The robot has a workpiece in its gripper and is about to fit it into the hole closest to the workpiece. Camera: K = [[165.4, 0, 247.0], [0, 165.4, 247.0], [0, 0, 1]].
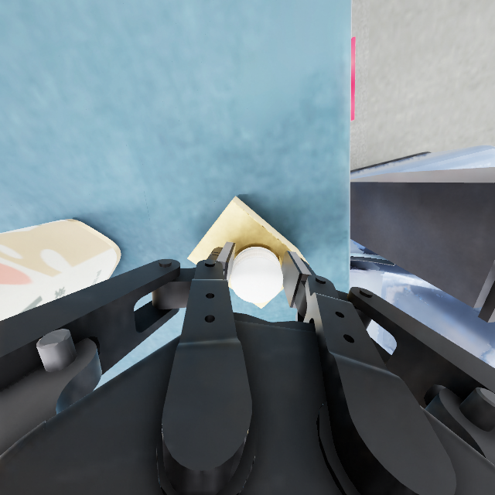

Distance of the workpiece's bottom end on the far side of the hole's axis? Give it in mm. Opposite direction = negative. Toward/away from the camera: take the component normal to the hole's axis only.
0.2
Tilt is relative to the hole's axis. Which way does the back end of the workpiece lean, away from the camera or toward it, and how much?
Toward the camera, 5 degrees.
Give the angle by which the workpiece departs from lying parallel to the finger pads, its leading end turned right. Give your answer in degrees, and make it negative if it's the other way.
0
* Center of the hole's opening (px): x=256, y=267
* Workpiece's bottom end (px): x=256, y=269
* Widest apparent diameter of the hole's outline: 51 px
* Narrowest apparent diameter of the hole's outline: 45 px
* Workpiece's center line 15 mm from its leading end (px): x=256, y=278
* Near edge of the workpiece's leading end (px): x=253, y=246
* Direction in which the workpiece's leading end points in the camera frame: [0.02, -0.29, 0.96]
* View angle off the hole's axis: 29°
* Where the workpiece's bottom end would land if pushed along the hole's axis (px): x=255, y=267
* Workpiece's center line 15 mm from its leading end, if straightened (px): x=257, y=280
